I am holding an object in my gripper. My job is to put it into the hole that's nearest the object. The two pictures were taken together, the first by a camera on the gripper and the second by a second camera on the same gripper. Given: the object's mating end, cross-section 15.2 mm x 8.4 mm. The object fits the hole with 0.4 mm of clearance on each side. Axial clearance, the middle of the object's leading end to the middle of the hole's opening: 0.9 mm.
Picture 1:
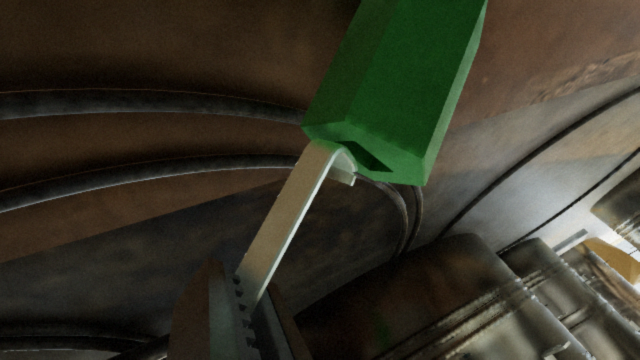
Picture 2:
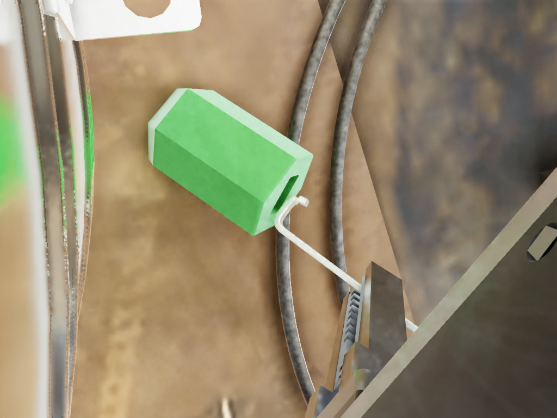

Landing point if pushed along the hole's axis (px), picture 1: (340,146)
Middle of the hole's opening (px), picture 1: (362,157)
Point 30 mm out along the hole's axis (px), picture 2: (356,243)

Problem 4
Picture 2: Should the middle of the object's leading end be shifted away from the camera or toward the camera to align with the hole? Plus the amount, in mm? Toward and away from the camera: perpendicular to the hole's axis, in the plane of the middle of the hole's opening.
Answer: Toward, 5 mm

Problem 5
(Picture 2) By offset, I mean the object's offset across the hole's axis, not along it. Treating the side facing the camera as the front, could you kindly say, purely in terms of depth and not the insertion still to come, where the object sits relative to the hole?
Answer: Behind it
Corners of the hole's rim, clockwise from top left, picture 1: (330,141), (354,140), (394,172), (369,170)
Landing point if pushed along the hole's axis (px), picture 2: (280,206)
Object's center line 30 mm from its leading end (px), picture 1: (282,257)
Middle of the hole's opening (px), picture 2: (284,195)

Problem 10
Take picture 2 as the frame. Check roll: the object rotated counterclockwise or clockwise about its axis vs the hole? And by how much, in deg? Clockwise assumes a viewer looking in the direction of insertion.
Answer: Clockwise, 21°

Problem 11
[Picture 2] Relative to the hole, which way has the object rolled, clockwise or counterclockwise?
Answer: Clockwise
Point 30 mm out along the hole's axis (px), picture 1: (314,267)
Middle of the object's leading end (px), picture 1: (339,149)
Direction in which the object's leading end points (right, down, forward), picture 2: [-0.79, -0.58, 0.18]
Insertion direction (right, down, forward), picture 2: [-0.80, -0.55, 0.23]
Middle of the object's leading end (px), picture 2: (282,207)

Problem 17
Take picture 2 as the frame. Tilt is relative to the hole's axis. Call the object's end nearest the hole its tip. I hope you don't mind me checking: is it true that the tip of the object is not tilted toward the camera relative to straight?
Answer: No
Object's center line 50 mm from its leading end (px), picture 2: (398,293)

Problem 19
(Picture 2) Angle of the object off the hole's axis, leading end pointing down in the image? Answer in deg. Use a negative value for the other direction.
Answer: -2

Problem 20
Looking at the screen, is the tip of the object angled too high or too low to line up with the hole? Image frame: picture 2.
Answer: Too high

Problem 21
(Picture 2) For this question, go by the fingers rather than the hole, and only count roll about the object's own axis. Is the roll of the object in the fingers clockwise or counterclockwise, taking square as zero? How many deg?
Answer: Clockwise, 24°
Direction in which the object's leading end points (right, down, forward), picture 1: [0.46, -0.87, 0.19]

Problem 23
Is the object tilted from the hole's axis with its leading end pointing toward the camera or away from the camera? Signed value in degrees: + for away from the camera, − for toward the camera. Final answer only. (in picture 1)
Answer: 0
